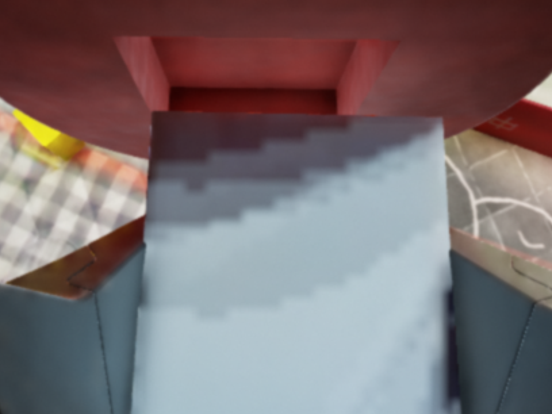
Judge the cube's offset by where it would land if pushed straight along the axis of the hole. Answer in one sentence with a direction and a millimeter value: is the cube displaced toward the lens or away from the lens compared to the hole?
It is displaced 2.8 mm away from the lens.
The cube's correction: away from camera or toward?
Toward the camera.
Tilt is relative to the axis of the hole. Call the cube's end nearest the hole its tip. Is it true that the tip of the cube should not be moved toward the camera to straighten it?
Yes
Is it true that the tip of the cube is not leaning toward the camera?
No
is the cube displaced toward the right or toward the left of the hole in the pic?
toward the right
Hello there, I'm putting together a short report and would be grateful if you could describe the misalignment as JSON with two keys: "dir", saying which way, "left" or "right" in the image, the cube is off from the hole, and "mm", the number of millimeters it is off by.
{"dir": "right", "mm": 8.3}
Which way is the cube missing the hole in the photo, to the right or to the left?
It's missing it to the right.
